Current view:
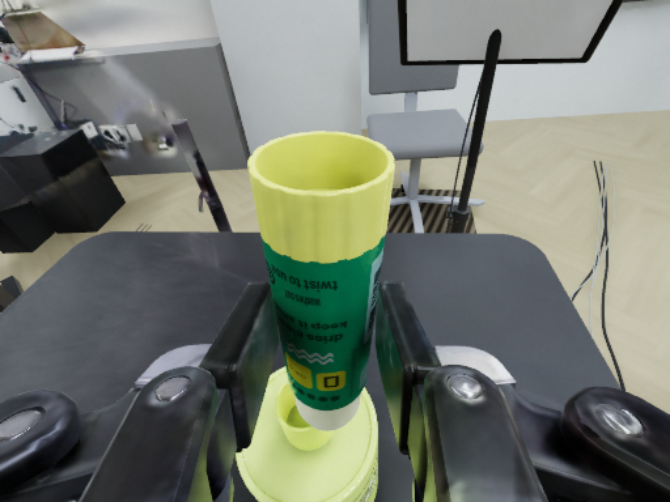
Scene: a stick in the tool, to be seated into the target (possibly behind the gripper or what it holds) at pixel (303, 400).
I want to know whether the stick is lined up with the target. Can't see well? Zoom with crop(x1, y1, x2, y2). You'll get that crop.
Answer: crop(180, 152, 530, 502)
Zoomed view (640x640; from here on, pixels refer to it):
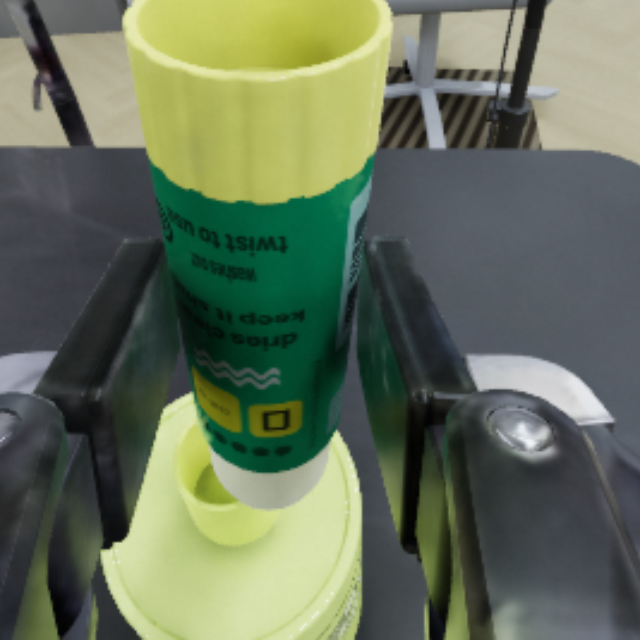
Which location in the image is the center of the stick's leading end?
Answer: (270, 454)
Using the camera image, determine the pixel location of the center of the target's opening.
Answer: (225, 454)
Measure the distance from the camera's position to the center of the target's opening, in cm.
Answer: 18.9 cm
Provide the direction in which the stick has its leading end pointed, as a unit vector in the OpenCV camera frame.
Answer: [0.00, 0.76, 0.65]
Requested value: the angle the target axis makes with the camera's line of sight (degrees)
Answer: 25.7 degrees
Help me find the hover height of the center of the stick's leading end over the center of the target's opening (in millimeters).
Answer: 32 mm
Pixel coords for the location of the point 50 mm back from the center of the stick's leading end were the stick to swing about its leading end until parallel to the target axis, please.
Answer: (244, 329)
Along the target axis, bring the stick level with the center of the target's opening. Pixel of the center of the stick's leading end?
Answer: (281, 507)
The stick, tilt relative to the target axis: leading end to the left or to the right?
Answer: Left
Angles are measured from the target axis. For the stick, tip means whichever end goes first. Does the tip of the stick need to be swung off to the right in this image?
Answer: Yes.
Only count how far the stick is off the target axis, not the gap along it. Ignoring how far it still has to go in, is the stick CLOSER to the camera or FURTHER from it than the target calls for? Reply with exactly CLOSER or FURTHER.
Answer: CLOSER
